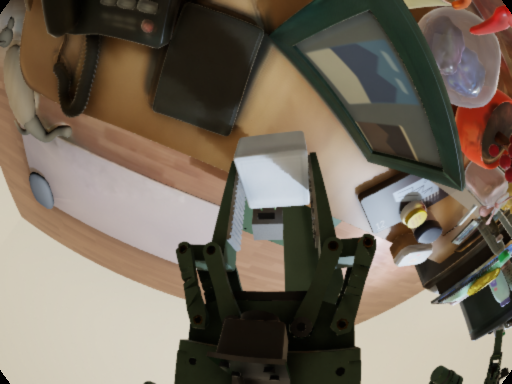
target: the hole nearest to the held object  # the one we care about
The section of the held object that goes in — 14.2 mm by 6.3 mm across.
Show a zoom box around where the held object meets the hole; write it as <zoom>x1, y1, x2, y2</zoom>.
<zoom>210, 130, 310, 230</zoom>
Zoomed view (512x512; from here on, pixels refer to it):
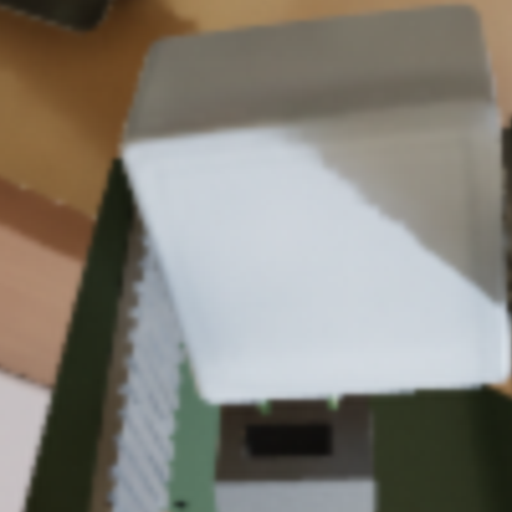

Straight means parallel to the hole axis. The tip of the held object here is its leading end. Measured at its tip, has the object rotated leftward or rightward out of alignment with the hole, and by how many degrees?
Rightward, 7°

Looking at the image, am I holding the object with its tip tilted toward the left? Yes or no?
No

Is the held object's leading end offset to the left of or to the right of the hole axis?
right

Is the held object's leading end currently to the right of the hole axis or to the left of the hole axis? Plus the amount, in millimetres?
right, 3 mm

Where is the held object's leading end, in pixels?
(299, 399)

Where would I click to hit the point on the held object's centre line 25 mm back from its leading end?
(276, 302)

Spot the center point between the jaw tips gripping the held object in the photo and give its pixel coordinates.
(333, 184)

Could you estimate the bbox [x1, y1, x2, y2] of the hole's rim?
[242, 422, 331, 458]

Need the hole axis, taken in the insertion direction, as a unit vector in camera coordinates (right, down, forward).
[0.09, 0.77, 0.63]

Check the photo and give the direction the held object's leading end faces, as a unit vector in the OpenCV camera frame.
[0.20, 0.71, 0.67]

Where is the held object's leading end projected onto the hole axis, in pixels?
(283, 393)

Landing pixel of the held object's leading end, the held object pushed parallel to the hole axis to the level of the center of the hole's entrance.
(302, 445)

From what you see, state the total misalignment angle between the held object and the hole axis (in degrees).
8 deg
